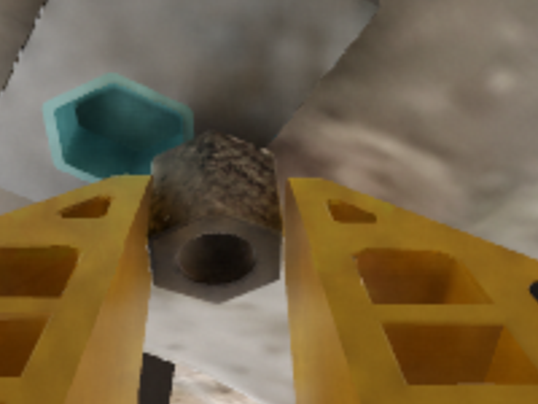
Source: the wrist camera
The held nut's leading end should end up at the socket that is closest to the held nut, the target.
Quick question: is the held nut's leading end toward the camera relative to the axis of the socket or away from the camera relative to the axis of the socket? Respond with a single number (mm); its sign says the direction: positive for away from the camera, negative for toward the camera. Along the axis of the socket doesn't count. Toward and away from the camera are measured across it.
1.8
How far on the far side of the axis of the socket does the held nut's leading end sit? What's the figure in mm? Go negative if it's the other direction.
1.8
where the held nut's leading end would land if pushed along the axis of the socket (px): (216, 166)
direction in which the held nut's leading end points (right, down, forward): [-0.06, -0.57, 0.82]
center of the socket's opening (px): (120, 139)
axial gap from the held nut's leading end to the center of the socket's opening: 2.9 mm
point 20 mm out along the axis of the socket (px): (88, 251)
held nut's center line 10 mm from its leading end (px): (216, 235)
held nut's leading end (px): (214, 180)
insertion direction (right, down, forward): [0.05, -0.56, 0.83]
